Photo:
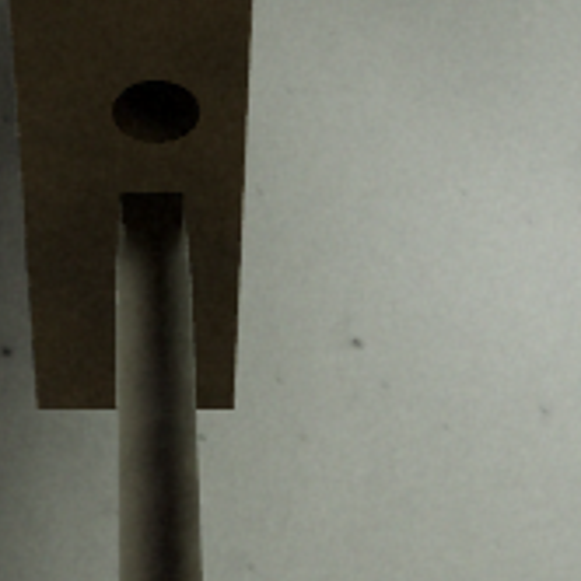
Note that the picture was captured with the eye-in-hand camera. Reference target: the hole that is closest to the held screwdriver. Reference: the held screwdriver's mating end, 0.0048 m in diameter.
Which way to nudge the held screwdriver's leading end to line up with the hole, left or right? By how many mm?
0.3 mm right

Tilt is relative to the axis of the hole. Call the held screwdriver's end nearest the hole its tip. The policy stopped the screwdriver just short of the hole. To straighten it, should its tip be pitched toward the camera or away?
Its tip should be pitched toward the camera.

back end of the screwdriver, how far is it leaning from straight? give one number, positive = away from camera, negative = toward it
-7°

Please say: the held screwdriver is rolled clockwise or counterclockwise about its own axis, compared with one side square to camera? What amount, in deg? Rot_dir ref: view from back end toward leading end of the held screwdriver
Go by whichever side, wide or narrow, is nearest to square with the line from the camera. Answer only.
1 deg clockwise

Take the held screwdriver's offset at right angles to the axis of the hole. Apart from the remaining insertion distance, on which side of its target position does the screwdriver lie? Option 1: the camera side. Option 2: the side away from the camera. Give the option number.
2

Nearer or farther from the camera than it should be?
farther

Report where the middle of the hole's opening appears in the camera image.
(156, 112)

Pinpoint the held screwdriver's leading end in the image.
(151, 196)

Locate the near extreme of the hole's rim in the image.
(156, 80)

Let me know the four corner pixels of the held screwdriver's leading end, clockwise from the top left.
(118, 188), (184, 188), (184, 203), (119, 204)

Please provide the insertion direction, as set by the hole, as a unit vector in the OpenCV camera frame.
[-0.01, -0.84, 0.54]

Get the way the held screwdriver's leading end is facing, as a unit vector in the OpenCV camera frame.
[-0.02, -0.77, 0.64]

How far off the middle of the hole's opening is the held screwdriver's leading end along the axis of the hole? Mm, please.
2.3 mm

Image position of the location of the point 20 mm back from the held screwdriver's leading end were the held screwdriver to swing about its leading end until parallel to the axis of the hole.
(151, 441)

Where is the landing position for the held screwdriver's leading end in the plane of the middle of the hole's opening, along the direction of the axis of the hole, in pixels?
(151, 169)
